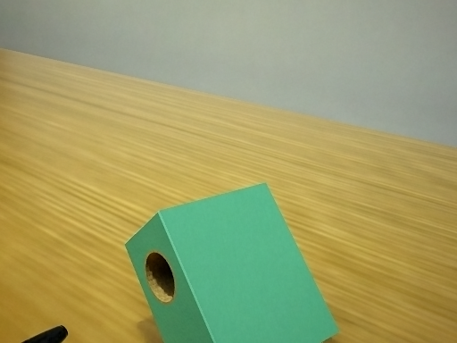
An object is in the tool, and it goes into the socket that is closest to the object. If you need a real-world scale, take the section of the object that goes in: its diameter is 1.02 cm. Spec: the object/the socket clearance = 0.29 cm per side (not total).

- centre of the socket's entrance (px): (159, 277)
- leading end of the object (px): (65, 329)
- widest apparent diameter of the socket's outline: 51 px
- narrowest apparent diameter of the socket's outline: 25 px
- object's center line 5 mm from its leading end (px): (50, 340)
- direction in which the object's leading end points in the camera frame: [0.58, -0.35, 0.73]
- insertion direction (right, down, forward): [0.75, -0.17, 0.64]
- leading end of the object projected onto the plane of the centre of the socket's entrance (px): (165, 291)

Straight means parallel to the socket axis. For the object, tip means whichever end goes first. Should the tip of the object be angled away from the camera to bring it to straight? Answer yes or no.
no

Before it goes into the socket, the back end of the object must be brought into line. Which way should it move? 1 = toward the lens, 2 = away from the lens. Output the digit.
2

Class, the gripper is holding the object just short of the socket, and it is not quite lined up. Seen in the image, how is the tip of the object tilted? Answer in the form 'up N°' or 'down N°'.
up 14°

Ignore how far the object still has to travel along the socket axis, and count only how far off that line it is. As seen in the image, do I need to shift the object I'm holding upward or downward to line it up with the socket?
upward

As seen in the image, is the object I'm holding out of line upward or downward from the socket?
downward
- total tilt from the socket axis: 15 deg
